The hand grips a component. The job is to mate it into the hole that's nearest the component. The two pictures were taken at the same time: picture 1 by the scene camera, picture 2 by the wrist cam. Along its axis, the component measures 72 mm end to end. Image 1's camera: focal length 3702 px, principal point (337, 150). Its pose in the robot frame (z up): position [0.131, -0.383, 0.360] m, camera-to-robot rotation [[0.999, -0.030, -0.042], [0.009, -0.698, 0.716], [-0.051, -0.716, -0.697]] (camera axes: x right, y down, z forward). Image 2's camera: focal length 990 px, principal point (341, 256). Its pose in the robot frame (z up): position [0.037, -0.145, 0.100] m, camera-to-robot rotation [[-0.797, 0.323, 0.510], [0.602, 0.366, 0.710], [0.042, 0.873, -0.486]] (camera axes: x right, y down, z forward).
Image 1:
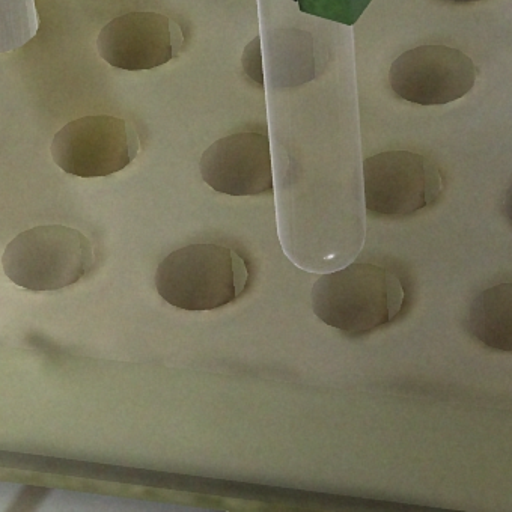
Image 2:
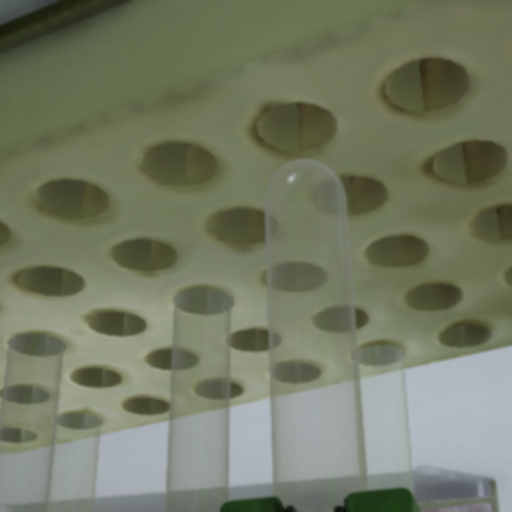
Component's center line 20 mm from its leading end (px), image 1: (315, 146)
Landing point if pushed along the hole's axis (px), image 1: (328, 316)

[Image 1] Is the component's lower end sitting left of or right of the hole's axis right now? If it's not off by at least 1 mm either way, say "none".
Left

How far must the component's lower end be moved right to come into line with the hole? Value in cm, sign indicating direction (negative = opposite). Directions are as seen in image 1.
0.4
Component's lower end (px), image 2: (303, 165)
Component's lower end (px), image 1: (324, 261)
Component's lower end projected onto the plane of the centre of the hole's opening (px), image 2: (301, 107)
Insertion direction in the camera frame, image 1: [0.05, 0.72, 0.70]
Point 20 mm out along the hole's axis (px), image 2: (300, 241)
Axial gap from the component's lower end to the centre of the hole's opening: 1.0 cm
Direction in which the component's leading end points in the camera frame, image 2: [-0.06, -0.88, 0.46]
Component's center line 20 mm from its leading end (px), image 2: (310, 291)
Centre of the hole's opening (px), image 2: (297, 127)
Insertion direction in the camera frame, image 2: [-0.04, -0.87, 0.49]
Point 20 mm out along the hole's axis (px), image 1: (349, 188)

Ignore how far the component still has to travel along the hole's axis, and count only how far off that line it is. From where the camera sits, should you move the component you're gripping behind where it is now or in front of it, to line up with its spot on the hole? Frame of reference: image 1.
Behind

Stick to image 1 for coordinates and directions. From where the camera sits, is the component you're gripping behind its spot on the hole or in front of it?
In front
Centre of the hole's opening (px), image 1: (356, 296)

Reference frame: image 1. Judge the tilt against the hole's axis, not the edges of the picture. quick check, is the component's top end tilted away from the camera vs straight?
yes

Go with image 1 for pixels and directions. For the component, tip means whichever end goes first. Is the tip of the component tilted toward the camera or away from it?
toward

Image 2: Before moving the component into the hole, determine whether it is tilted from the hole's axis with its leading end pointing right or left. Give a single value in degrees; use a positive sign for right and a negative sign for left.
-1.2
